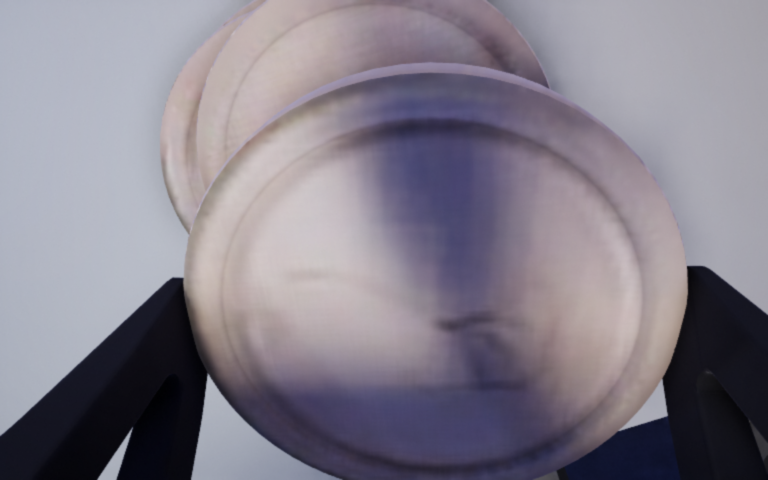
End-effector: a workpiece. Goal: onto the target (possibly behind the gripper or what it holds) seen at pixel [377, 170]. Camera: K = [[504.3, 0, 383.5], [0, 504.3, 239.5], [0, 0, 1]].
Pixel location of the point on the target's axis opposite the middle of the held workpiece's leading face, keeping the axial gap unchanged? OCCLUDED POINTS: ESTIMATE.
(374, 244)
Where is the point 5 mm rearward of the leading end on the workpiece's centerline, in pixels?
(425, 316)
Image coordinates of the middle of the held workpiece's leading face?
(425, 299)
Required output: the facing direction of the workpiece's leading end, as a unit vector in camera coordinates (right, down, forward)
[0.07, -0.44, 0.90]
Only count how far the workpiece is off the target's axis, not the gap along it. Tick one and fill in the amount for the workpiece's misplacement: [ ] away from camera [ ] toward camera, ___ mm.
Away from camera, 12 mm
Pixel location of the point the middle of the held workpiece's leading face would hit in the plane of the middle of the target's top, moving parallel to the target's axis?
(416, 215)
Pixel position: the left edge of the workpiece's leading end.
(206, 300)
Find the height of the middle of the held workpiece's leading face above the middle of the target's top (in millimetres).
32 mm
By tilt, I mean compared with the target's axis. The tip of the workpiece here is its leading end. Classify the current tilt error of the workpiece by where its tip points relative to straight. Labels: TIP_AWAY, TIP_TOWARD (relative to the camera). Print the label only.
TIP_AWAY
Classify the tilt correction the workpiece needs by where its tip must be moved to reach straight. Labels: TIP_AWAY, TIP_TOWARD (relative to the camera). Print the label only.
TIP_TOWARD
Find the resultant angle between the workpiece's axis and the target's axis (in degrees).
5.5°
